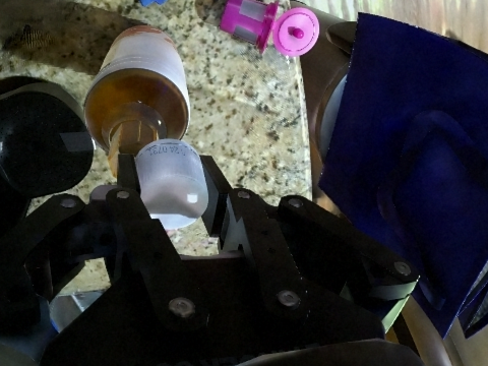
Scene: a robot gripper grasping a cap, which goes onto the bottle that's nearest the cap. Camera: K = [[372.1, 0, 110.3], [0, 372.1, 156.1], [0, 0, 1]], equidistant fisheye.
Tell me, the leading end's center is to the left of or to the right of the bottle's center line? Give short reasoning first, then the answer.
Leading end at (167, 167), bottle at (134, 163)
Gap along the axis ≈ 10.0 mm
Pushed straight on, it lands at (166, 156)
Its miss has a component of 32.3 px right
Scale that way ≈ 2.12 px/mm
Offset = 32.3 / 2.12 = 15.2 mm
Answer: right
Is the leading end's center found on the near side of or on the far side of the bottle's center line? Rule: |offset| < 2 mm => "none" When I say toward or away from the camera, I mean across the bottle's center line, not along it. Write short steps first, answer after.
Leading end at (167, 167), bottle at (134, 163)
Gap along the axis ≈ 10.0 mm
Pushed straight on, it lands at (166, 156)
Its miss has a component of 8.8 px to the near side
Scale that way ≈ 1.83 px/mm
Offset = 8.8 / 1.83 = 4.8 mm
Answer: near side
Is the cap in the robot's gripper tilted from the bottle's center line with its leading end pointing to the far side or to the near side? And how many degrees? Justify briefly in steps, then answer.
If it were straight, the cap would be seen about 32° from end-on
It's seen about 38° from end-on
Its back end leans 38 - 32 = 6° to the far side, so its leading end points to the near side
Answer: near side, 6°
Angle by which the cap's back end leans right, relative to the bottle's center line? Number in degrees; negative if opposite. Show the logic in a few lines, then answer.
Leading end at (167, 167)
20 mm back along its center line: (170, 197)
If it were straight, that would be at (168, 193)
The difference has a component of 2.6 px right
At about 2.48 px/mm, that's 2.6 / 2.48 = 1.0 mm
Its back end leans asin(1.0 / 20) = 3° that way, so its leading end points left
Answer: 3
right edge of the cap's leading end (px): (201, 167)
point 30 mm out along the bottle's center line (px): (129, 201)
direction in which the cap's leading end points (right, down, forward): [0.06, -0.58, 0.81]
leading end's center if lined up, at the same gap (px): (133, 175)
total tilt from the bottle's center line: 6°
